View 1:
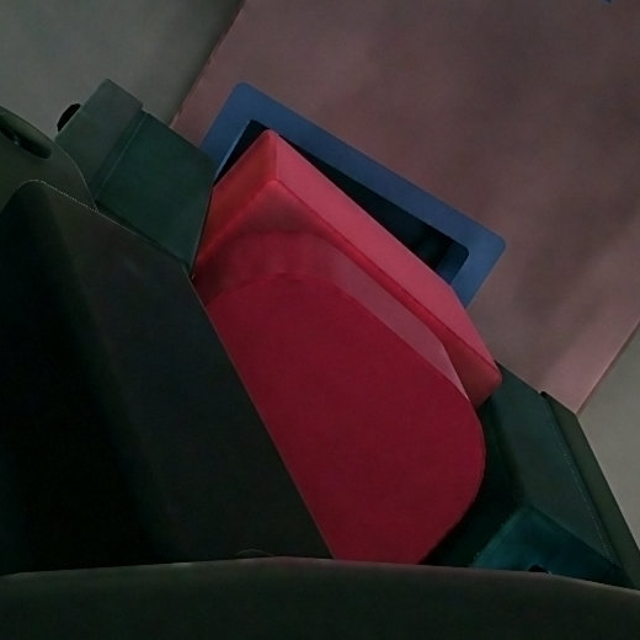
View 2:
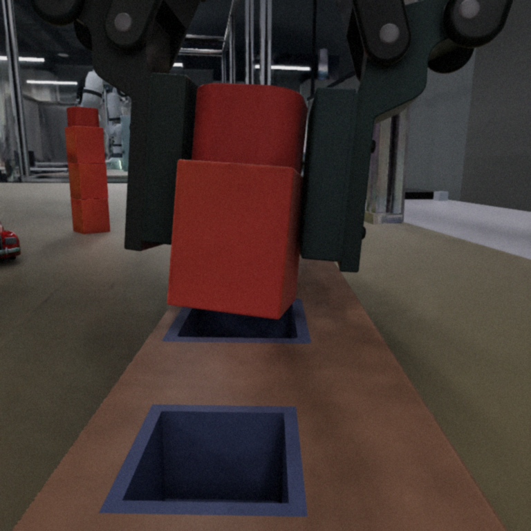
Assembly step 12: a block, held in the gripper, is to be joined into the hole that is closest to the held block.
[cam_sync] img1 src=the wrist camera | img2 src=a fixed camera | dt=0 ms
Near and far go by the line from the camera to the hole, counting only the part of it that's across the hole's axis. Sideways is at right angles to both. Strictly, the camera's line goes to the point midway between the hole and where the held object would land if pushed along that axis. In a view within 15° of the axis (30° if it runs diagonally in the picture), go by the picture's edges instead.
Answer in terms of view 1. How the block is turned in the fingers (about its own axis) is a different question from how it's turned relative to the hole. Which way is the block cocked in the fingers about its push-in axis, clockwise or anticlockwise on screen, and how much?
clockwise, 5°
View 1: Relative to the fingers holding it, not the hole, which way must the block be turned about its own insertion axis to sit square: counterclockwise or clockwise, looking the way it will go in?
Counterclockwise
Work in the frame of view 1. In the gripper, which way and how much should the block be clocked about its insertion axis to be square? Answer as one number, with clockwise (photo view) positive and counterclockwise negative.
-5°
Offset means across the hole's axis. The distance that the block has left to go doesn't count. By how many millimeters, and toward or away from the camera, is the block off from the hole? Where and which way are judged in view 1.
0.7 mm away from the camera.
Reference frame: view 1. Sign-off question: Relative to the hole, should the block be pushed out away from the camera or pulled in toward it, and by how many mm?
In toward the camera, 0.7 mm
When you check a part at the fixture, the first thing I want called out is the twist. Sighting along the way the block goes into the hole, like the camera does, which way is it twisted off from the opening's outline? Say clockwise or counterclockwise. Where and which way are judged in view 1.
clockwise
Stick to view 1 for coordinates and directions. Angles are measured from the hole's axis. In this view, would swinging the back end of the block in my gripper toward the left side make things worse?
No
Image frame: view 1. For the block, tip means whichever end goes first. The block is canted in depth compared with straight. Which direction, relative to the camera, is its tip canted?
Away from the camera
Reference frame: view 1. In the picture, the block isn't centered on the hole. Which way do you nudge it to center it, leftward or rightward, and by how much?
Rightward, 1.4 mm
